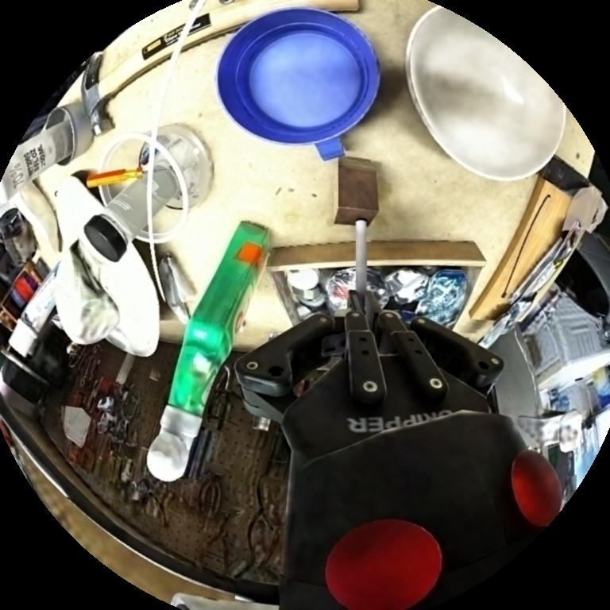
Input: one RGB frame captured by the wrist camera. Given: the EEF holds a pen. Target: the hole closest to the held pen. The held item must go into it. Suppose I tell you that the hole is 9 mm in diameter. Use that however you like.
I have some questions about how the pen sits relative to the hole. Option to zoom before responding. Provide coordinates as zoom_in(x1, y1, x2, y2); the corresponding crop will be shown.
zoom_in(320, 180, 420, 280)
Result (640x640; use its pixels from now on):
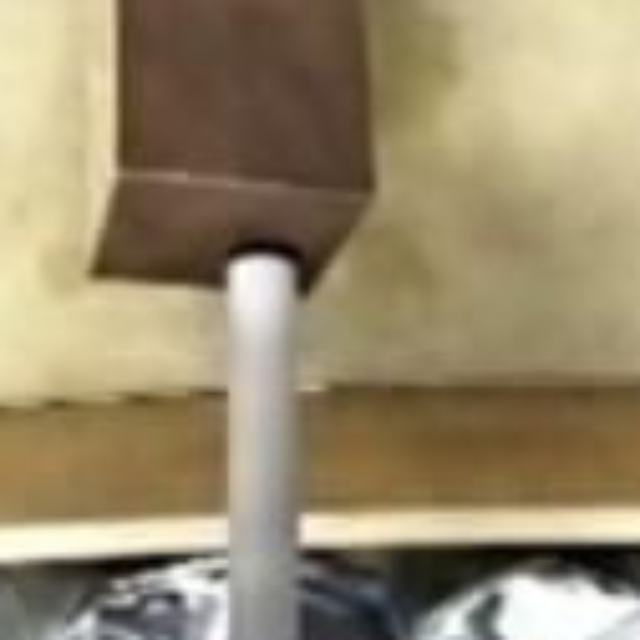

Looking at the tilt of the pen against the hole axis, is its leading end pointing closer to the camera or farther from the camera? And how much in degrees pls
closer, 2 degrees
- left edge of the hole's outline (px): [227, 254]
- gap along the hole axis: 2.1 mm
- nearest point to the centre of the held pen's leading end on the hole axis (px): [265, 270]
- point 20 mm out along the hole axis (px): [266, 411]
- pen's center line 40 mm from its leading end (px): [263, 592]
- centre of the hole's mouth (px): [265, 255]

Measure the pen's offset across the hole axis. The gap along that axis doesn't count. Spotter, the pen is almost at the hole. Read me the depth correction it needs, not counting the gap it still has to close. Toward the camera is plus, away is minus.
-3.7 mm

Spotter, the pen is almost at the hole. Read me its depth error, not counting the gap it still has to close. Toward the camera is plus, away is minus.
+3.7 mm
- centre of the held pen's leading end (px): [261, 259]

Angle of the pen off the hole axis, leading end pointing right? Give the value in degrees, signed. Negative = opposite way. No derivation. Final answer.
0
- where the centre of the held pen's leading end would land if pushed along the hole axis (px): [260, 243]
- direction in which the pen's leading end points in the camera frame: [0.03, -1.00, -0.02]
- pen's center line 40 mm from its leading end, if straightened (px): [260, 590]
